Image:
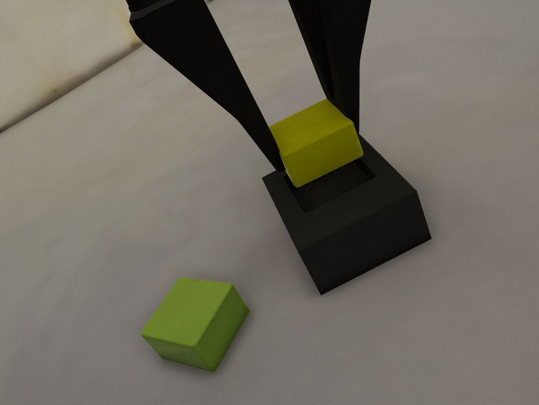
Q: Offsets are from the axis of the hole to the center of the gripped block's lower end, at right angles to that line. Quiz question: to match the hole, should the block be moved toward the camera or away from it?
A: Toward it

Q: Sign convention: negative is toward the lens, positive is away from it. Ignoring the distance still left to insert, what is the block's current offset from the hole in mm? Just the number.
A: 2.2
